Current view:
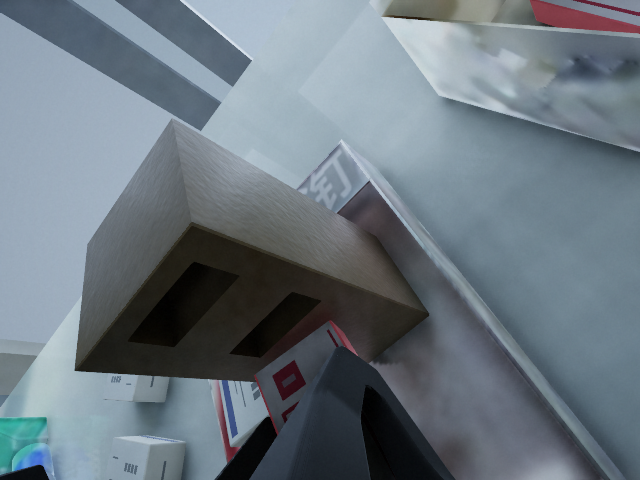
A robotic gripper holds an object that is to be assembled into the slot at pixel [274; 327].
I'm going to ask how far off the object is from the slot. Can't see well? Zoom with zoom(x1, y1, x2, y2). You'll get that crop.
zoom(200, 220, 410, 430)
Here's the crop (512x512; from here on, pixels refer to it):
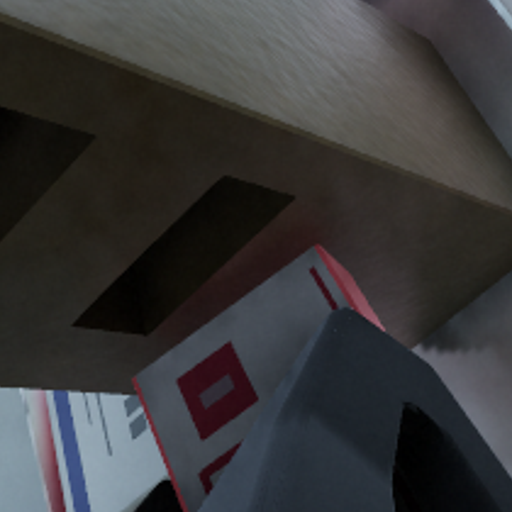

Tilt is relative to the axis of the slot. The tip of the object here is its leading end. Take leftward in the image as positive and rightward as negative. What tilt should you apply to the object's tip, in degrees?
-6°

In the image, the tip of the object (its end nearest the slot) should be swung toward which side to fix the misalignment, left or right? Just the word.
right

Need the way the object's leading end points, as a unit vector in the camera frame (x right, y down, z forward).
[-0.45, -0.63, 0.63]

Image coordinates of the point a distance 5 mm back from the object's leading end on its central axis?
(259, 354)

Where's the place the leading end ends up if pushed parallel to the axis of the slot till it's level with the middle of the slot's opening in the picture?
(233, 295)

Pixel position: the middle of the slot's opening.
(182, 261)

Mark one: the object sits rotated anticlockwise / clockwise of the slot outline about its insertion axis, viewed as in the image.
clockwise

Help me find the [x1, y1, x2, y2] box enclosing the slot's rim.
[68, 174, 297, 335]

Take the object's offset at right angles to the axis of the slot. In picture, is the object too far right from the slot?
Yes

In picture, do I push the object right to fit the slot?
No

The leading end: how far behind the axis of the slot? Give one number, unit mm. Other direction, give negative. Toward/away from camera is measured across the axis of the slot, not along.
+13.0

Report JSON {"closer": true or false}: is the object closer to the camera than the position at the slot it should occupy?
{"closer": false}

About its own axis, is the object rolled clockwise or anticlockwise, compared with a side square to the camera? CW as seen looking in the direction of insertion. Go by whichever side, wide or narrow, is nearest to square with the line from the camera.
Anticlockwise

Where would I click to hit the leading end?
(243, 322)
